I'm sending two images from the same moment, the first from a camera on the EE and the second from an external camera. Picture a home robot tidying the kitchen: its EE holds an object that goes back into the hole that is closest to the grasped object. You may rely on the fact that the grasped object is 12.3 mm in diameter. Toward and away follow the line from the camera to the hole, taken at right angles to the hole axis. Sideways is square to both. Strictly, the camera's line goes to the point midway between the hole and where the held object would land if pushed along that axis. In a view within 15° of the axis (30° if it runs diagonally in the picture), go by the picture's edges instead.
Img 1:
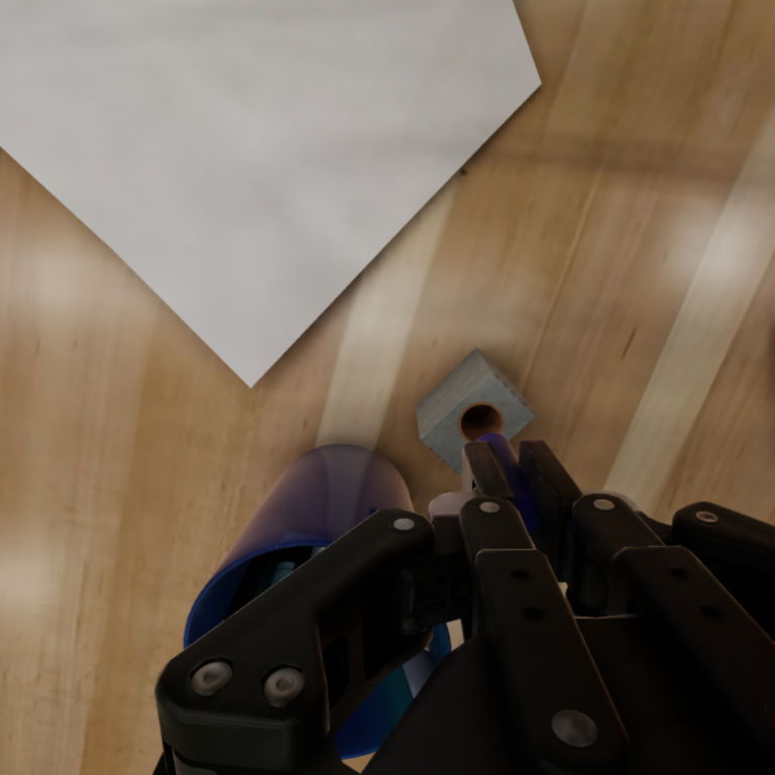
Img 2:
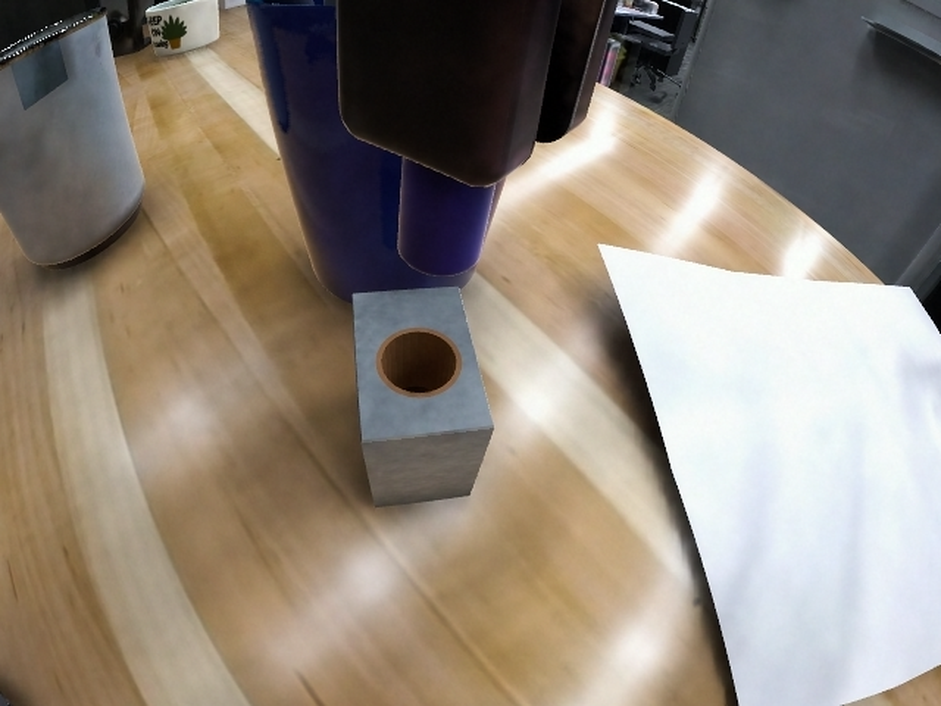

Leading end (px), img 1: [491, 450]
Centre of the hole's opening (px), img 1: [481, 423]
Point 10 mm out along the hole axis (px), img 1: [485, 433]
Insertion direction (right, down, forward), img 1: [0.00, -0.30, 0.95]
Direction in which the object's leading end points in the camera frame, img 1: [0.02, -0.28, 0.96]
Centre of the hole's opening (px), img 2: [418, 360]
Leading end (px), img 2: [439, 250]
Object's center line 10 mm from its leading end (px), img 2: [446, 194]
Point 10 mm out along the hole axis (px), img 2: [420, 328]
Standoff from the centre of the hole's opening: 28.7 mm
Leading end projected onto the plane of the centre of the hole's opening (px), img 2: [429, 362]
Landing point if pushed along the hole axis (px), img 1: [478, 418]
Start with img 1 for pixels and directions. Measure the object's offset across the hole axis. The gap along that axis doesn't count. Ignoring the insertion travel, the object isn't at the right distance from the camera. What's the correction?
Move it farther from the camera.
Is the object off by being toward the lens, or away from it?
Toward the lens, 2.1 mm.
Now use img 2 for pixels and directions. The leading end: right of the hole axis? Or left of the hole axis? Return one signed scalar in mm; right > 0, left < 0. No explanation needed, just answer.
2.0
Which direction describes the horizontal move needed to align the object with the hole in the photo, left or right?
Left
